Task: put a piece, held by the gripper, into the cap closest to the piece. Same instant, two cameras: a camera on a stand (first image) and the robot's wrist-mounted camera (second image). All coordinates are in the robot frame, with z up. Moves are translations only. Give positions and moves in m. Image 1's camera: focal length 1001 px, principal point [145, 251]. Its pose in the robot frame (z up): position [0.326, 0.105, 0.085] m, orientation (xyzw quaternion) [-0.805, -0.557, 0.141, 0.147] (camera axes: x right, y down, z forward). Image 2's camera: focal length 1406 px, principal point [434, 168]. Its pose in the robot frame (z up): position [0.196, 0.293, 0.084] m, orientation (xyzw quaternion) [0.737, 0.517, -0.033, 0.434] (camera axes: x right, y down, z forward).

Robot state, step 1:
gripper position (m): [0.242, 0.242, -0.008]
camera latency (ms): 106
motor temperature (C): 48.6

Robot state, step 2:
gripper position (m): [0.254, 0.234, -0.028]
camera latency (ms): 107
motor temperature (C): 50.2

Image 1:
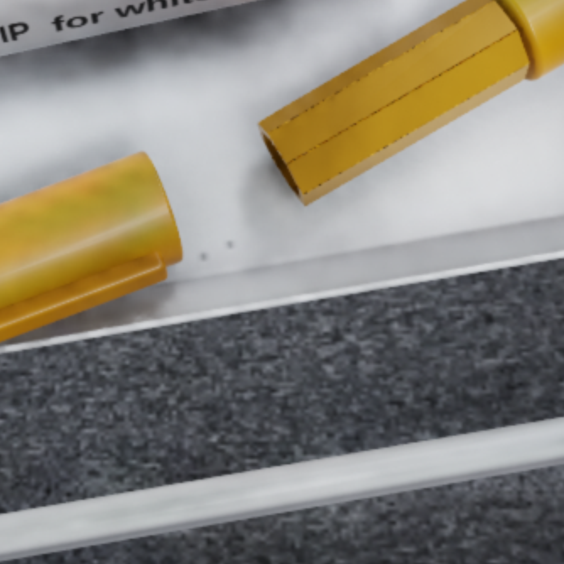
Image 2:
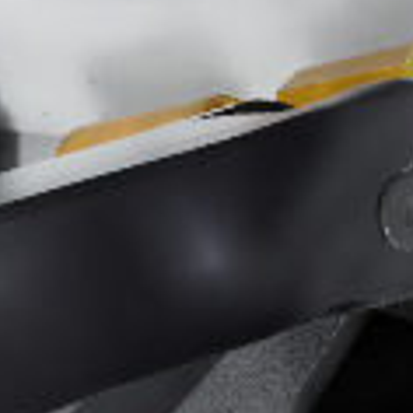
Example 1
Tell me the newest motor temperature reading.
50.2 C

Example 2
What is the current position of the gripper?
[0.254, 0.234, -0.028]

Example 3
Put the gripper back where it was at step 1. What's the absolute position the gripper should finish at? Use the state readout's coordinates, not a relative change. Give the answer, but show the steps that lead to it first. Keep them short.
Now at [0.254, 0.234, -0.028]
Move by [-0.012, 0.008, 0.020]
x: 0.254 - 0.012 = 0.242
y: 0.234 + 0.008 = 0.242
z: -0.028 + 0.020 = -0.008
Answer: [0.242, 0.242, -0.008]
